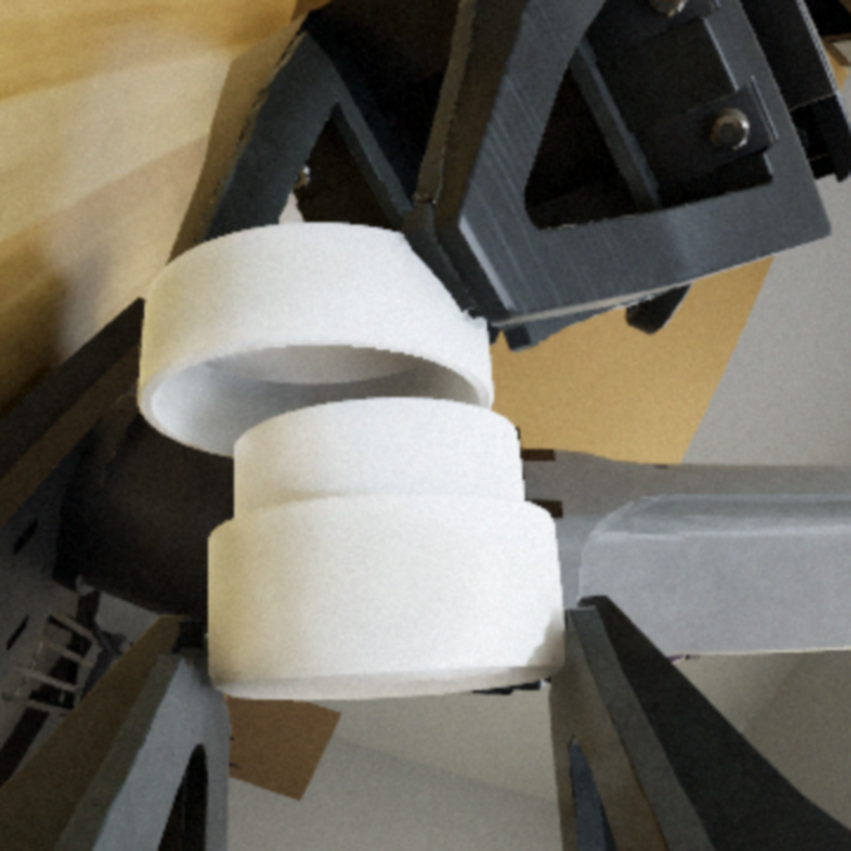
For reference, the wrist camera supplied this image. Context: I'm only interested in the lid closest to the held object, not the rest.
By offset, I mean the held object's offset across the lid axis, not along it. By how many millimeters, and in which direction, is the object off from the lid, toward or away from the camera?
7.4 mm away from the camera
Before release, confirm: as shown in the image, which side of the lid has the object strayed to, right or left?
Right
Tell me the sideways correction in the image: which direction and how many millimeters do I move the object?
Left, 5.8 mm
